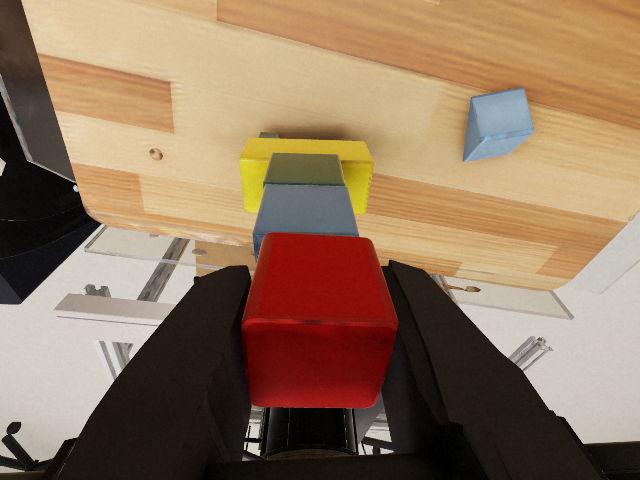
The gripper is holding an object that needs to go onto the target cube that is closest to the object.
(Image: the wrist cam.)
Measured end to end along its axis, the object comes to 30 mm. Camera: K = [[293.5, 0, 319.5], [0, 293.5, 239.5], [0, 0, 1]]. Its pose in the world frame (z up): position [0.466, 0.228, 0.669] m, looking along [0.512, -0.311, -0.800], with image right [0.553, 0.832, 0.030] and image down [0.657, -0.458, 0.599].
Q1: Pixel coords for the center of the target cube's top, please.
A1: (305, 274)

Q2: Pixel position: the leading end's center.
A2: (315, 276)

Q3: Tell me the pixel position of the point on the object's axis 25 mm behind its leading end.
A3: (317, 350)

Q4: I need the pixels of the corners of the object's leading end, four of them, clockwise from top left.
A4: (262, 230), (374, 236), (358, 313), (264, 310)

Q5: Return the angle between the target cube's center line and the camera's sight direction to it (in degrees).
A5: 43°

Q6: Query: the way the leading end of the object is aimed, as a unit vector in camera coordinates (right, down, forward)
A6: [-0.03, -0.54, 0.84]

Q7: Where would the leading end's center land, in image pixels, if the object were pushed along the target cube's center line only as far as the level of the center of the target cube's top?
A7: (315, 272)

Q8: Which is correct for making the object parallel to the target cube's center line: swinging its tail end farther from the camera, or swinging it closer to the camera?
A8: Farther

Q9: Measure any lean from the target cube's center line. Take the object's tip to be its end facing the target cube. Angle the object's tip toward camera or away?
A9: toward

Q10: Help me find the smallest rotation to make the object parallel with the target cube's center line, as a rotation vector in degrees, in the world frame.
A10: [3, 4, 0]

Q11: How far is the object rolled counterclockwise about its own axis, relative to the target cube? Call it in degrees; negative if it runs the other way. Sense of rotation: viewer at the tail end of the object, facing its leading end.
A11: -3

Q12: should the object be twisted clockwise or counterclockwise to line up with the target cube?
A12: counterclockwise

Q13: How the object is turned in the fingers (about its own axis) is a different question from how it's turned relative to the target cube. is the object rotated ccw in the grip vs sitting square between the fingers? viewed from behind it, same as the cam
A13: no

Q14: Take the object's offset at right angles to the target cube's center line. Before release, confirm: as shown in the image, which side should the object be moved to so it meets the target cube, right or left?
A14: Left

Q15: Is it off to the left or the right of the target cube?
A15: right

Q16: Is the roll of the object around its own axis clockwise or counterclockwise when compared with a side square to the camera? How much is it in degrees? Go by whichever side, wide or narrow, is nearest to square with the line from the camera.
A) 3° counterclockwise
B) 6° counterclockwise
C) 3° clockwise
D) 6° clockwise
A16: D

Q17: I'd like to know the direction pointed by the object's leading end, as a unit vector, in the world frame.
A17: [0.06, -0.04, -1.00]

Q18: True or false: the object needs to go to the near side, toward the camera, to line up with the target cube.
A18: False

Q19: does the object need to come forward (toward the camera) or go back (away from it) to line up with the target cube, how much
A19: back, 0.7 mm
